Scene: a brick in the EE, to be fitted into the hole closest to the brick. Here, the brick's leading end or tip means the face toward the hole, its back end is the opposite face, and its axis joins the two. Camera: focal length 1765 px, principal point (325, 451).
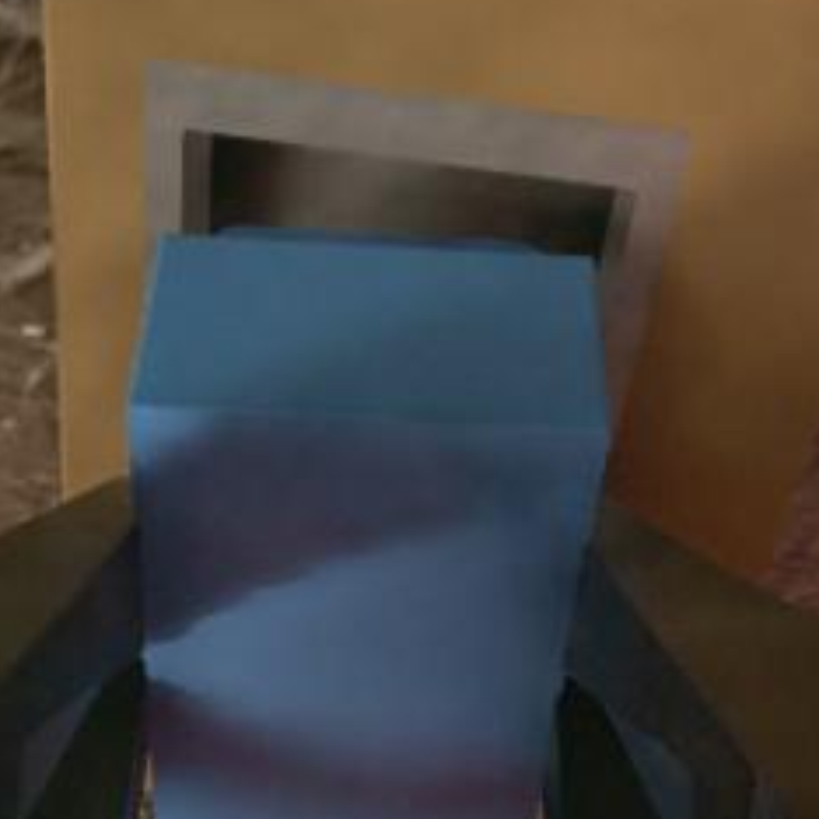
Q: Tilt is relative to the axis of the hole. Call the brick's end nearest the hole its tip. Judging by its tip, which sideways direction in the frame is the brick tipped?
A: Left
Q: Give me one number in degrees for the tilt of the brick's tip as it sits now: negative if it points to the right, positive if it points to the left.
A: +4°
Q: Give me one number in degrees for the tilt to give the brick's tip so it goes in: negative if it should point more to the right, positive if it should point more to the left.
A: -4°
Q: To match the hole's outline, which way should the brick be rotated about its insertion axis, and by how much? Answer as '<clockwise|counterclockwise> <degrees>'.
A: clockwise 3
